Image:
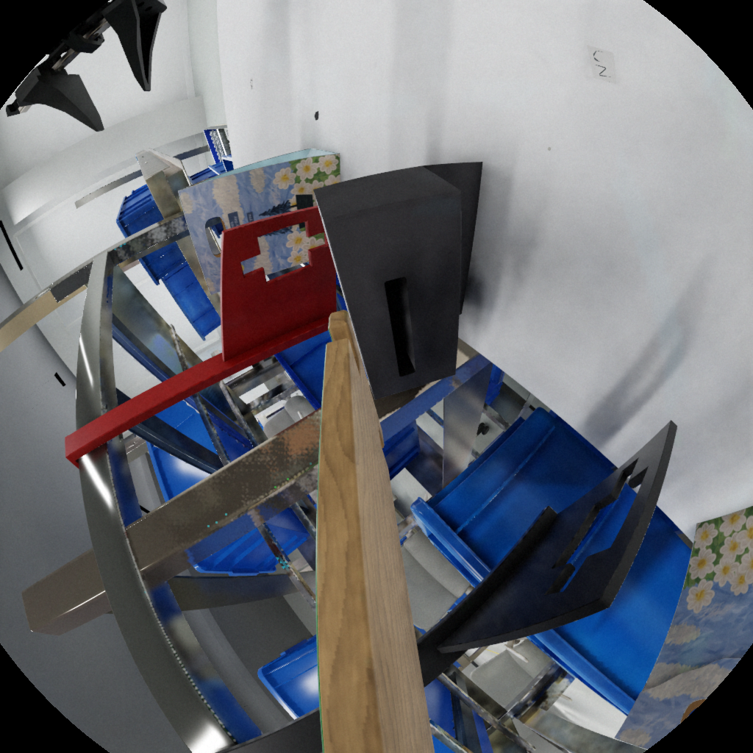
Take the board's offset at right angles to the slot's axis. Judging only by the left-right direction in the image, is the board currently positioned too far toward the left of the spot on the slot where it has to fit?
Yes

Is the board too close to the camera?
Yes.

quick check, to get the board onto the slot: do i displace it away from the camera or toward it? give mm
away from the camera, 10.0 mm

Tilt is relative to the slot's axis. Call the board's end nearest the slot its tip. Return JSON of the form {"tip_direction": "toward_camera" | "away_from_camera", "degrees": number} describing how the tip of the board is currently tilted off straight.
{"tip_direction": "away_from_camera", "degrees": 18.2}

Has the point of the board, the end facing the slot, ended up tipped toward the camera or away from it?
Away from it

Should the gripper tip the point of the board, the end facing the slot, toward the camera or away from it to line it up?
Toward the camera

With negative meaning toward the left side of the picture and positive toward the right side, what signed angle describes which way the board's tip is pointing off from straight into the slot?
+4.1°

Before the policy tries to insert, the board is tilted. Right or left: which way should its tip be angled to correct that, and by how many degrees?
Left, 4.1 degrees
